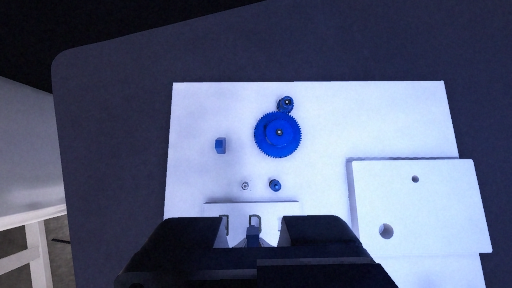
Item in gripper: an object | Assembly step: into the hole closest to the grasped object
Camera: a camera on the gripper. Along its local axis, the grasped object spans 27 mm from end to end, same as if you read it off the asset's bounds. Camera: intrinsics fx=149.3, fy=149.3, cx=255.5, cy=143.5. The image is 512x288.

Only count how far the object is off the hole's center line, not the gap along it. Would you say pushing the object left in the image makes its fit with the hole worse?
Yes

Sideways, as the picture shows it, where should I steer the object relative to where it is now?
Further right
